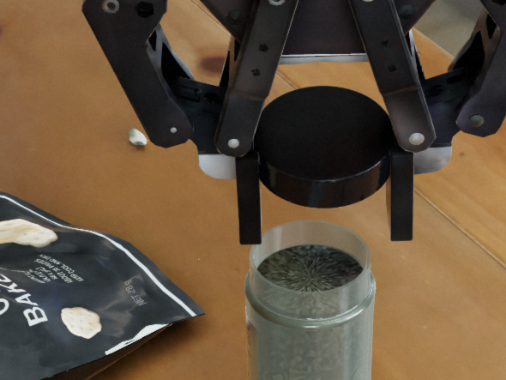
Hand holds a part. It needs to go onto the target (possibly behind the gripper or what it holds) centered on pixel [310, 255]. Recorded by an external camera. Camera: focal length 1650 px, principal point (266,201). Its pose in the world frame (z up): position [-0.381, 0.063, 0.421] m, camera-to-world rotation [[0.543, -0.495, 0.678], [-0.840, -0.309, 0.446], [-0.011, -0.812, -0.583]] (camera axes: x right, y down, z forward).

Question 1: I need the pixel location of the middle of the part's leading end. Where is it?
(323,159)
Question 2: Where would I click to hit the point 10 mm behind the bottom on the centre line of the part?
(323,136)
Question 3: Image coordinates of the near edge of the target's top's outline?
(309,294)
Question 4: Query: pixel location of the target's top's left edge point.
(249,255)
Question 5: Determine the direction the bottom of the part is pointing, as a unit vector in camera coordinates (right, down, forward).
[0.02, 0.71, 0.71]
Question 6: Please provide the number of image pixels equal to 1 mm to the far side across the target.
1.9
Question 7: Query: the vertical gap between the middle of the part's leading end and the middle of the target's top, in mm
34.6
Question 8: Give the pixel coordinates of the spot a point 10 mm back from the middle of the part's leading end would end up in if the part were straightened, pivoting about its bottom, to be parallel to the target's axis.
(323,133)
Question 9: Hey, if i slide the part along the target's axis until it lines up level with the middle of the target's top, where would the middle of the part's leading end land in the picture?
(322,245)
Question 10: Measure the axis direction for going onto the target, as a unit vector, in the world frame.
[0.00, 0.00, -1.00]
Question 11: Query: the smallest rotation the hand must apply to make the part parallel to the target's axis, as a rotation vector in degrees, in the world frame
[-5, 8, 0]
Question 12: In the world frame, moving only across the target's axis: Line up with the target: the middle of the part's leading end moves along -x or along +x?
-x
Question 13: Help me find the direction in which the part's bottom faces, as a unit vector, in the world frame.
[0.14, 0.09, -0.99]
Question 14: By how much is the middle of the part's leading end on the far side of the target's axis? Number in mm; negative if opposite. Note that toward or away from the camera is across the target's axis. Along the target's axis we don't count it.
+5.7
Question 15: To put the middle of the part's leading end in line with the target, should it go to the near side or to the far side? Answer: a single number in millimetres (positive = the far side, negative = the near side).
-5.7
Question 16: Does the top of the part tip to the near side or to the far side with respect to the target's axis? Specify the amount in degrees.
9° to the near side
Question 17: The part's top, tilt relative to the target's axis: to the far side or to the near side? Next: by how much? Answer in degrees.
9° to the near side
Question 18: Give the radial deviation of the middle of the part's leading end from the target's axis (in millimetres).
6.9
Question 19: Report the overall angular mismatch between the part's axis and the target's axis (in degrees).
9
